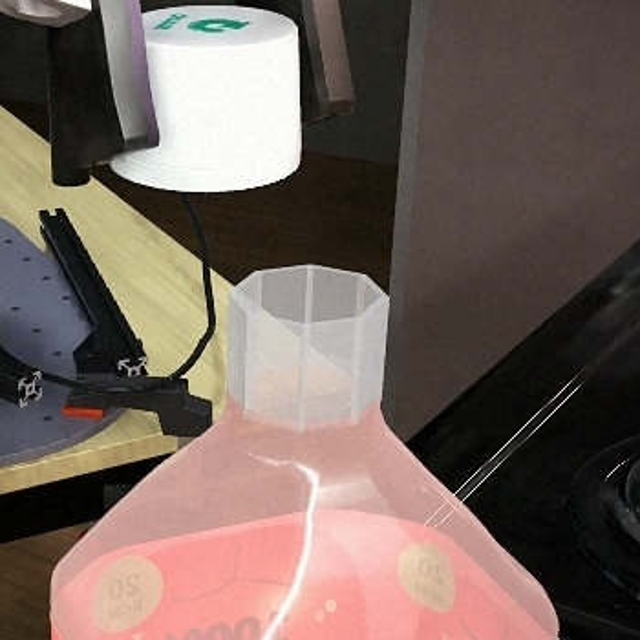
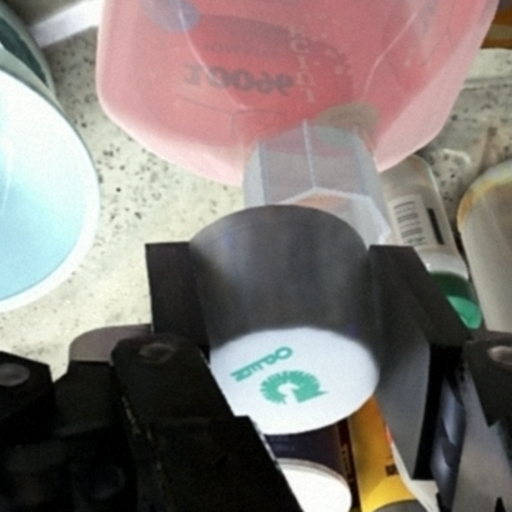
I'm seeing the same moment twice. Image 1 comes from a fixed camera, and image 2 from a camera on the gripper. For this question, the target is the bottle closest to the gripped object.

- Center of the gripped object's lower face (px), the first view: (203, 160)
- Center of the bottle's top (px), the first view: (307, 294)
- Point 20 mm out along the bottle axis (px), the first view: (312, 185)
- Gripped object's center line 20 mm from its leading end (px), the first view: (207, 44)
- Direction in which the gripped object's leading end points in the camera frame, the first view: [0.04, 0.87, 0.49]
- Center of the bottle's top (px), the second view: (318, 238)
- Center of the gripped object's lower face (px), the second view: (270, 271)
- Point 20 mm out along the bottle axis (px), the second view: (331, 316)
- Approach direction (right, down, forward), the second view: [0.03, -0.72, 0.69]
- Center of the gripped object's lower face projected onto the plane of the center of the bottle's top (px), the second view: (260, 182)
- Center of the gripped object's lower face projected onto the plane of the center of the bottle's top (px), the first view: (202, 280)
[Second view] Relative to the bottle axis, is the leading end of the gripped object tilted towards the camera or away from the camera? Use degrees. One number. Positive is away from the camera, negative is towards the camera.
-0.9
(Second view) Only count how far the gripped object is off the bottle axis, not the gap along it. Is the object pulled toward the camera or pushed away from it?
pulled
